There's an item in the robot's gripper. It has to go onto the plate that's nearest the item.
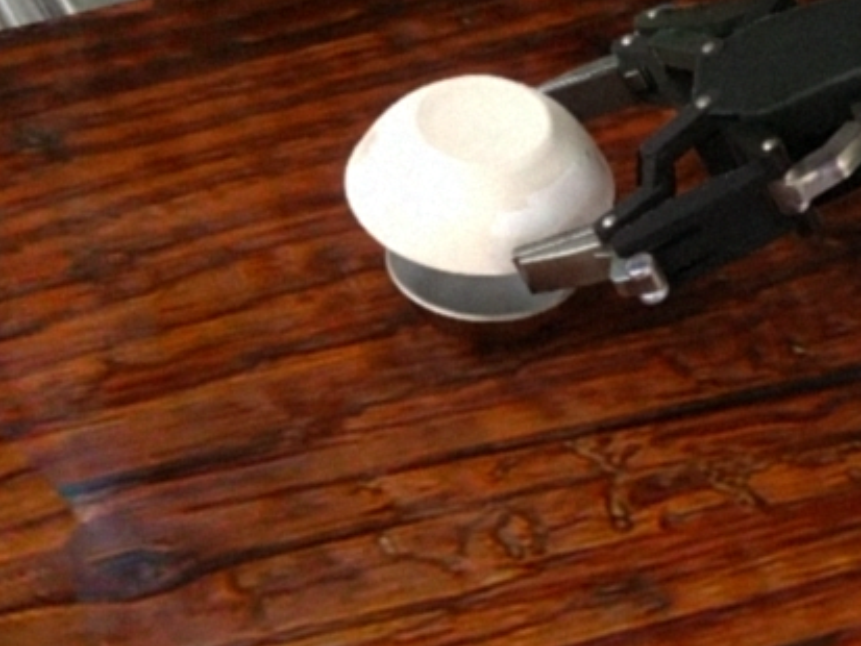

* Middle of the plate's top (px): (486, 254)
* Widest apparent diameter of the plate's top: 203 px
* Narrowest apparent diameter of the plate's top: 127 px
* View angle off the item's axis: 49.1 degrees
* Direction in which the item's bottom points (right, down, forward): [-0.03, 0.72, 0.69]
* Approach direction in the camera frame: [-0.03, 0.75, 0.66]
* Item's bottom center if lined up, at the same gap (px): (489, 179)
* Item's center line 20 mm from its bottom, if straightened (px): (481, 143)
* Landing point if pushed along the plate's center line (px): (477, 261)
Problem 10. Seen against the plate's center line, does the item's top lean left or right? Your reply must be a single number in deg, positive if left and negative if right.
0.3
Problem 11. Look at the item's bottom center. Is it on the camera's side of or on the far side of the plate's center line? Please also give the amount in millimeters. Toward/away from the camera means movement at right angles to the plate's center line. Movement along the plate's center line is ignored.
4.2 mm to the camera's side
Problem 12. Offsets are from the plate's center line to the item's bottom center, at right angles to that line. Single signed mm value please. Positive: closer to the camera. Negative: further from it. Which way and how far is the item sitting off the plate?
4.2
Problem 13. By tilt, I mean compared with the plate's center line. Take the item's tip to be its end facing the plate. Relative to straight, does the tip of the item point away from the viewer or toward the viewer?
away
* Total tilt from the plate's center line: 2.7 degrees
